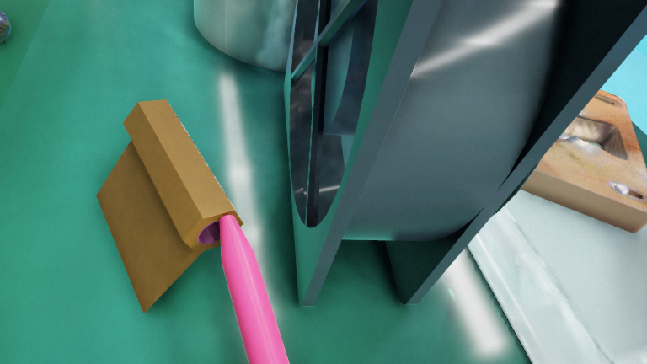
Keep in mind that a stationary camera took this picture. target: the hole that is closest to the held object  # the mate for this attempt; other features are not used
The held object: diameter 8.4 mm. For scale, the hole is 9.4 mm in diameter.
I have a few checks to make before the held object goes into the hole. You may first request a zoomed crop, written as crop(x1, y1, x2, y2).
crop(140, 150, 320, 330)
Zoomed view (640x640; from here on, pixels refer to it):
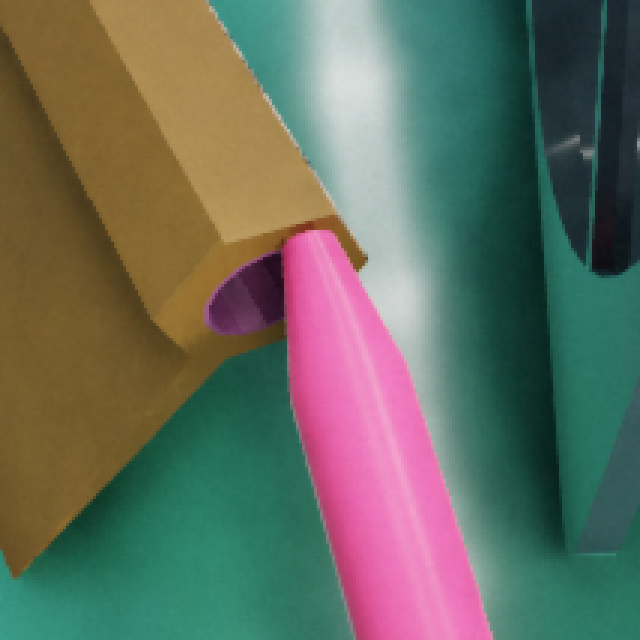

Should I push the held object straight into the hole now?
No. Swing the held object's rear end 12 deg right and 3 deg towards the camera, pivoting on its leading end. Move the held object 4.3 mm left and 4.7 mm away from the camera. Then slide it straight in.
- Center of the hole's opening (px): x=267, y=291
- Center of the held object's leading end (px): x=308, y=244
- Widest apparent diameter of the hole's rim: 125 px
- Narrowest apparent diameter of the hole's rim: 62 px
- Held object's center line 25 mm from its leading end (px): x=402, y=565
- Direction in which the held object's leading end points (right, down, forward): [-0.36, -0.81, 0.47]
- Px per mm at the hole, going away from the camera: 6.7
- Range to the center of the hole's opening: 11.4 cm
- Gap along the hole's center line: 1.0 mm
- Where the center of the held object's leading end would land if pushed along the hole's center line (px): x=302, y=234
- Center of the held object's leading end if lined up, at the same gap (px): x=273, y=301
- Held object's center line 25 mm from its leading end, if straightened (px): x=474, y=520
